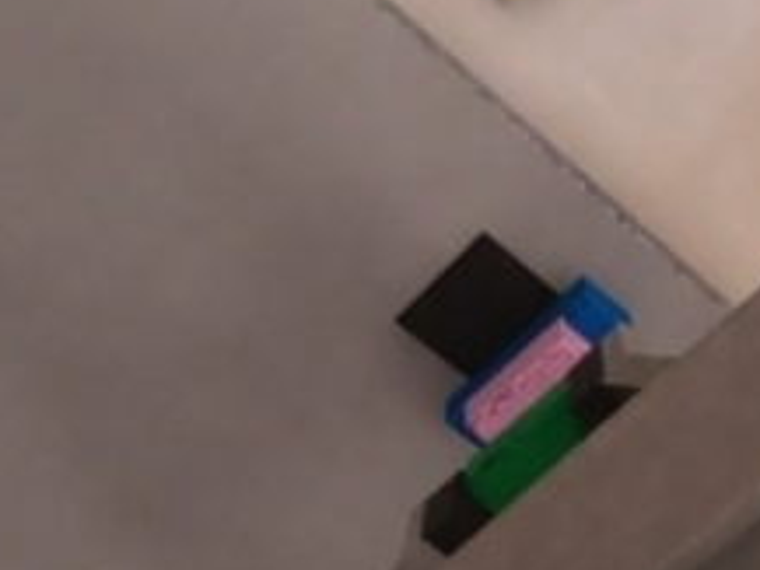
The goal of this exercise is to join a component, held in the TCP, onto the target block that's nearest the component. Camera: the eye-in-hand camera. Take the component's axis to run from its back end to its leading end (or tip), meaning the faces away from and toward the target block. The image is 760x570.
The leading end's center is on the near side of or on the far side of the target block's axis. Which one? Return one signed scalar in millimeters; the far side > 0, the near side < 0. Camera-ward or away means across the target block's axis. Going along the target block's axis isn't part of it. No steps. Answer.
-6.4
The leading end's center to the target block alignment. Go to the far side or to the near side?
far side
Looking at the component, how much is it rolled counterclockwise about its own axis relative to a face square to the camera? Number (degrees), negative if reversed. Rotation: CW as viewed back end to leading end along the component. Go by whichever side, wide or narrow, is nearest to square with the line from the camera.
-35.8
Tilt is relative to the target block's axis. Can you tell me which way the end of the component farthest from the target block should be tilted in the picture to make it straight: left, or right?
Right
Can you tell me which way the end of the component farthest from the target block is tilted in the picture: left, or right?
Left
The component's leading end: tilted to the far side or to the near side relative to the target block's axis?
far side
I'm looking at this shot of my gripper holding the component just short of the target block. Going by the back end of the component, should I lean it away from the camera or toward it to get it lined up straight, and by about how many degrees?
Away from the camera, 10.5°
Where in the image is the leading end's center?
(549, 440)
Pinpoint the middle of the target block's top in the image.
(538, 408)
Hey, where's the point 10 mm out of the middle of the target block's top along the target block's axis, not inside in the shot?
(540, 435)
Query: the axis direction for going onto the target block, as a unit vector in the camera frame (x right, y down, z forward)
[0.03, -0.43, 0.90]
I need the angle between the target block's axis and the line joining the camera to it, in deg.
34.5°
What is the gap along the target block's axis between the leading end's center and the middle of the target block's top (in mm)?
20.6 mm
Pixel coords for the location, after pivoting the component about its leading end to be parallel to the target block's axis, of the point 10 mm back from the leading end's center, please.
(551, 471)
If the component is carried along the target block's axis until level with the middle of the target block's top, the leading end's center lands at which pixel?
(545, 384)
